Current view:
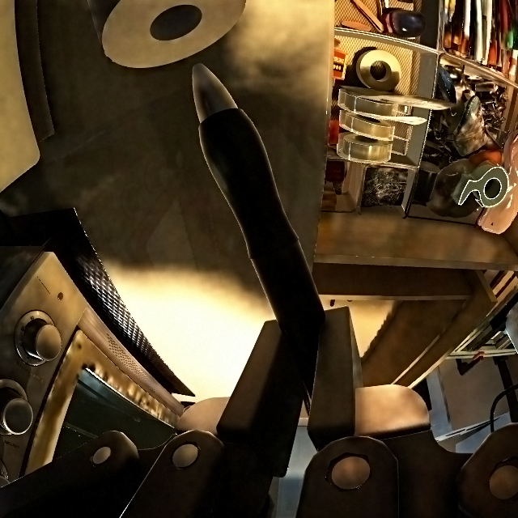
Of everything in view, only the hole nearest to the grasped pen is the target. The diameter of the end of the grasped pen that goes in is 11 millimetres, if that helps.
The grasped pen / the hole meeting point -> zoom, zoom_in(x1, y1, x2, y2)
zoom_in(70, 0, 340, 270)
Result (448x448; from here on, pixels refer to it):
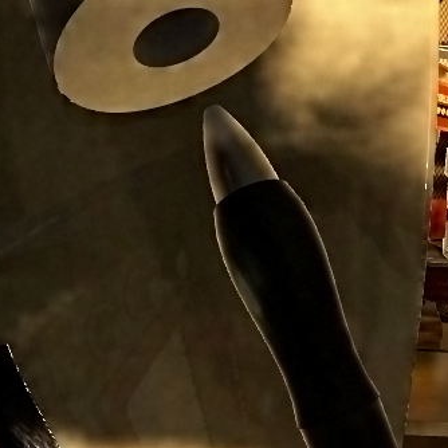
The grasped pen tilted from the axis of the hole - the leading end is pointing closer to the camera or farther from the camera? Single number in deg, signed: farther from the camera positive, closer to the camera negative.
3
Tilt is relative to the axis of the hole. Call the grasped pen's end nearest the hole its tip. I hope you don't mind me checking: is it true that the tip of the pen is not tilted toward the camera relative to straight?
Yes
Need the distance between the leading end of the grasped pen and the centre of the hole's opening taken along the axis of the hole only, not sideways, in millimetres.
14.4
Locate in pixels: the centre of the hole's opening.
(176, 38)
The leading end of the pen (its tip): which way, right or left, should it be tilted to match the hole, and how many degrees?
Left, 2°
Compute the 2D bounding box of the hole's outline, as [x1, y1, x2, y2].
[133, 7, 219, 67]
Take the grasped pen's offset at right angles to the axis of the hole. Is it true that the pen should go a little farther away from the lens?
No
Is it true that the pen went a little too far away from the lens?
Yes
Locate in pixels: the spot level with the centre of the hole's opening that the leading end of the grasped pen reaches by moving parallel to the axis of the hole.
(180, 46)
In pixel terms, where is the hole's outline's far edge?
(187, 60)
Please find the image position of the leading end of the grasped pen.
(211, 108)
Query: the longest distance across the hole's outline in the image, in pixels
92
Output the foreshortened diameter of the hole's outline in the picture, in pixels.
51
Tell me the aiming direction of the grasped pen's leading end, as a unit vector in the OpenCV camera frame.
[-0.37, -0.91, -0.20]
